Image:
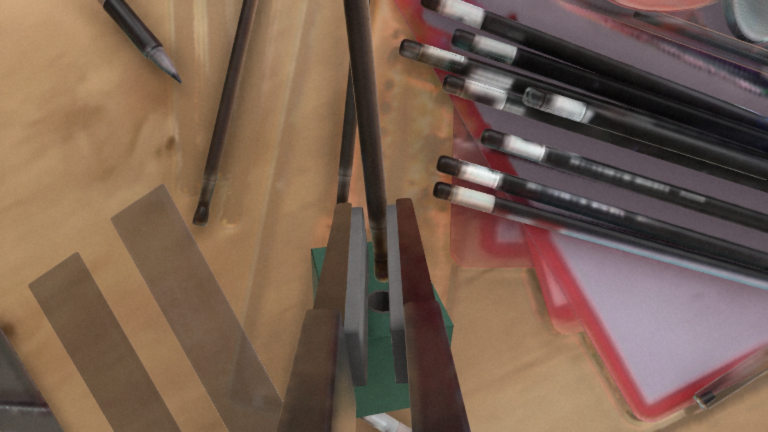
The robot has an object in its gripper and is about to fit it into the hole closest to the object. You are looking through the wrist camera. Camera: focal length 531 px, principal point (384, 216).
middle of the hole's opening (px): (382, 301)
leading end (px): (384, 276)
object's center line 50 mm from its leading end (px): (368, 122)
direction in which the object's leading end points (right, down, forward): [0.08, 0.83, 0.55]
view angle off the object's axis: 49.9°
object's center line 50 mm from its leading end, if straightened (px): (391, 120)
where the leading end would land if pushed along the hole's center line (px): (383, 304)
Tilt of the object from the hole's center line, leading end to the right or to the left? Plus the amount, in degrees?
right, 6.4°
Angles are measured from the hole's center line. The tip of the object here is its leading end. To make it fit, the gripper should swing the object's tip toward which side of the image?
Left
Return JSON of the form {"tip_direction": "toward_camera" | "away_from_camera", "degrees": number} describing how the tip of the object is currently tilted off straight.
{"tip_direction": "away_from_camera", "degrees": 1.5}
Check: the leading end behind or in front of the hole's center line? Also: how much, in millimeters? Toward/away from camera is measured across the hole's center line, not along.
in front, 2 mm
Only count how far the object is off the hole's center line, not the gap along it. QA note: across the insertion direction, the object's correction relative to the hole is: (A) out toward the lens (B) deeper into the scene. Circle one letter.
B
